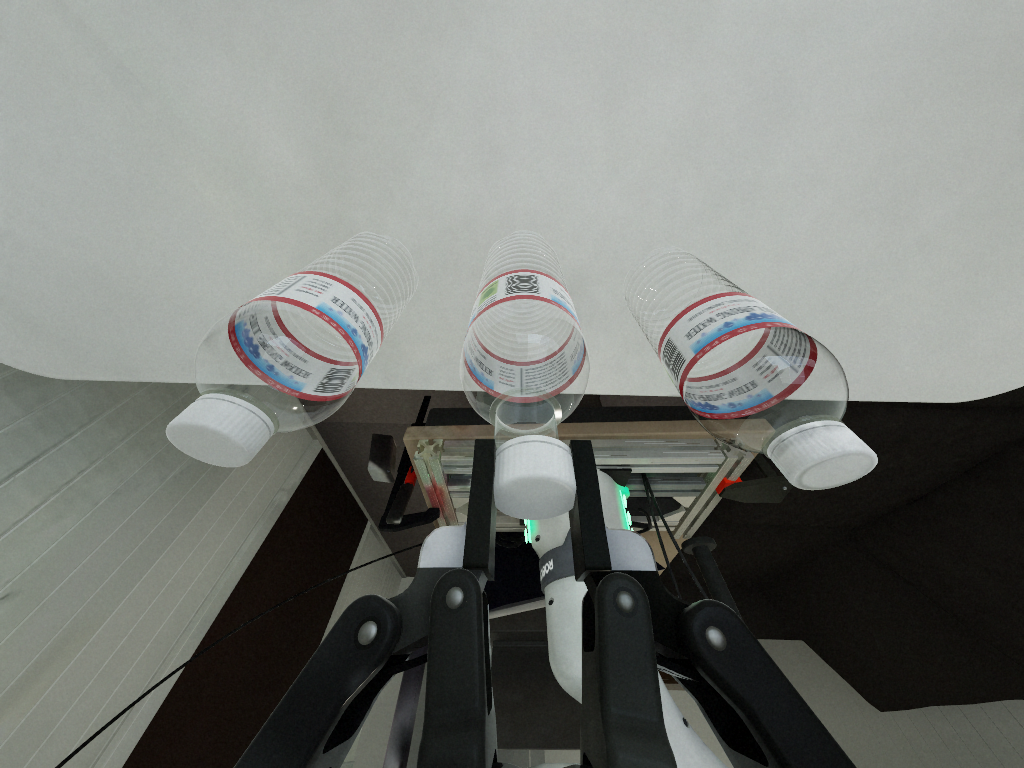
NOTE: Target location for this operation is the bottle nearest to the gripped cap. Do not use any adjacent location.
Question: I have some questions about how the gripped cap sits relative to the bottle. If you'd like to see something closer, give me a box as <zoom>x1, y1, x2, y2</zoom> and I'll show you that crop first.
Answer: <zoom>430, 350, 630, 550</zoom>
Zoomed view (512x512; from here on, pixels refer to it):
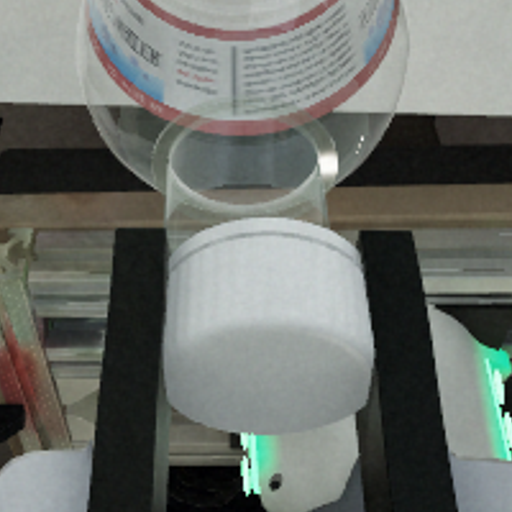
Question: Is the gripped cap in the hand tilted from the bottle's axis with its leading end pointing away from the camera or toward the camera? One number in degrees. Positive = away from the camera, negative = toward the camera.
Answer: 1
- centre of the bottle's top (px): (244,171)
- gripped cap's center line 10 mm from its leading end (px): (267,350)
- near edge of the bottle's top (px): (241,101)
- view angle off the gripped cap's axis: 53°
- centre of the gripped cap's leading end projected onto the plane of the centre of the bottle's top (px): (259,170)
